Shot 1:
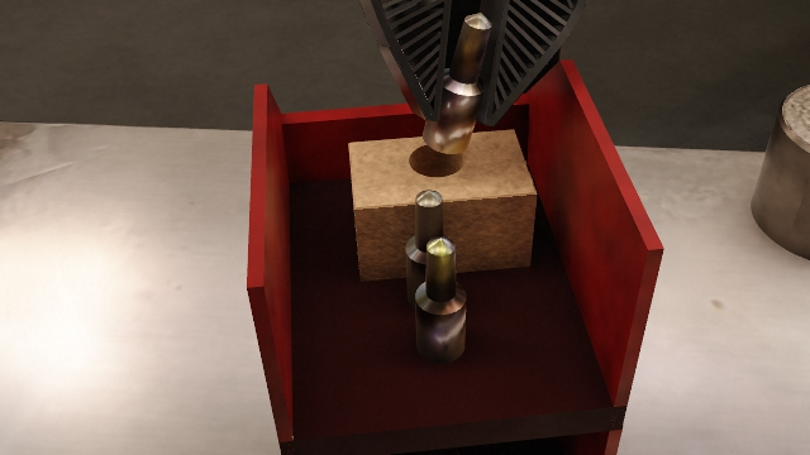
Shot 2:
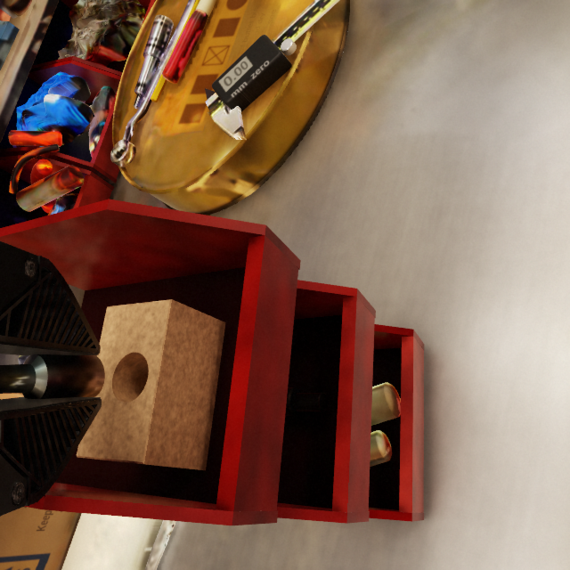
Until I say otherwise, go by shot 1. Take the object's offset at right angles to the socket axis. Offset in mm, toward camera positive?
6 mm
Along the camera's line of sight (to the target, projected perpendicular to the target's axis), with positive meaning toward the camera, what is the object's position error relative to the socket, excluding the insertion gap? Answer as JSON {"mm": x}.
{"mm": 6}
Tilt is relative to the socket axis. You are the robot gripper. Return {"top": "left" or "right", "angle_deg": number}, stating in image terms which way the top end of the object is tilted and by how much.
{"top": "right", "angle_deg": 12.6}
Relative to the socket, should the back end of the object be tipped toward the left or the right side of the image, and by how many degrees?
Toward the left side, 12.6 degrees
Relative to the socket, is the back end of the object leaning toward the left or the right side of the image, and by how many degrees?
Toward the right side, 12.6 degrees
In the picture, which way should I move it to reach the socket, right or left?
left
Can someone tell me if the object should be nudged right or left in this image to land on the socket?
It should be nudged left.
